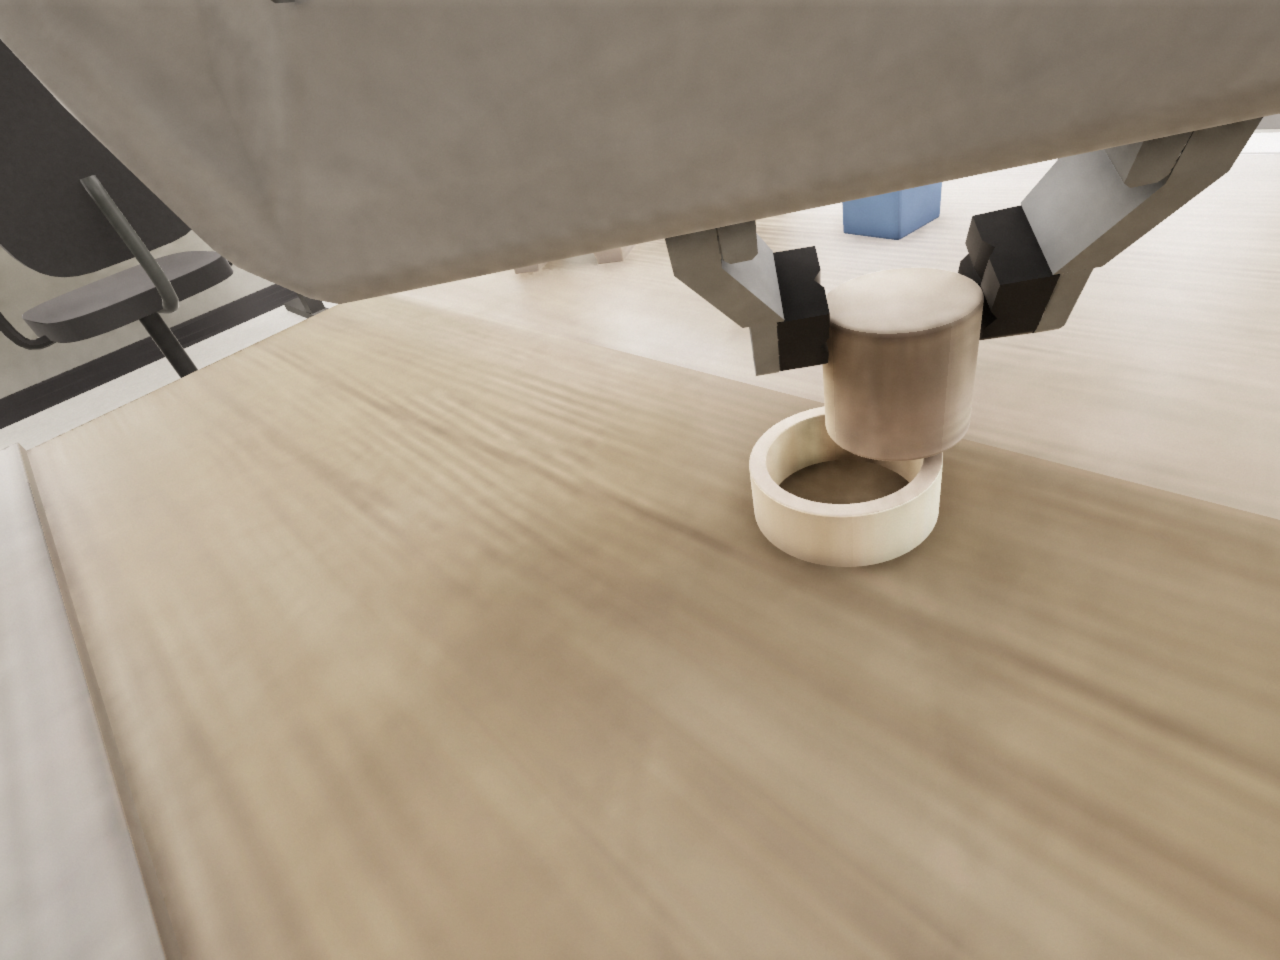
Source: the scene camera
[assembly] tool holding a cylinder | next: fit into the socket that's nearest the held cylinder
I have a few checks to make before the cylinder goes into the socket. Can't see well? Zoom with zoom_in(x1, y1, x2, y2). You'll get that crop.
zoom_in(650, 170, 1120, 640)
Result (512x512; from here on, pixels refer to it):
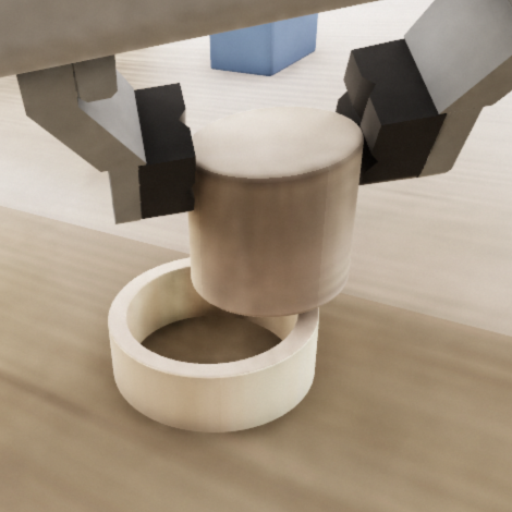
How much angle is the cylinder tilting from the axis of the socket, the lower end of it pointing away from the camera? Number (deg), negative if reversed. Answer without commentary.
0
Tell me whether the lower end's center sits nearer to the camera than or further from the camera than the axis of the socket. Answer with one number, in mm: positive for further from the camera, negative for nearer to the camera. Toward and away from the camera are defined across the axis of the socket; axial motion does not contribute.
7.6
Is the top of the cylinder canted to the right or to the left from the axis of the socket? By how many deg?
0°
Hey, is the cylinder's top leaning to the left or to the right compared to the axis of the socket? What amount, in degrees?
0°
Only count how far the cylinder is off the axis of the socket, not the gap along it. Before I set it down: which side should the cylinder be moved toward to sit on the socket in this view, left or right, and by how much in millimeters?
Left, 11.0 millimeters
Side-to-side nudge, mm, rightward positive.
-11.0 mm
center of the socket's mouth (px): (208, 310)
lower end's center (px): (266, 274)
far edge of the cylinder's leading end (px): (264, 236)
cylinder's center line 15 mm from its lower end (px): (268, 208)
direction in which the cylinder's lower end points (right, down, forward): [0.21, 0.77, 0.60]
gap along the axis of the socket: 3.0 mm
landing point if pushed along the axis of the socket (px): (266, 287)
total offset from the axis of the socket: 13.4 mm
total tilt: 1°
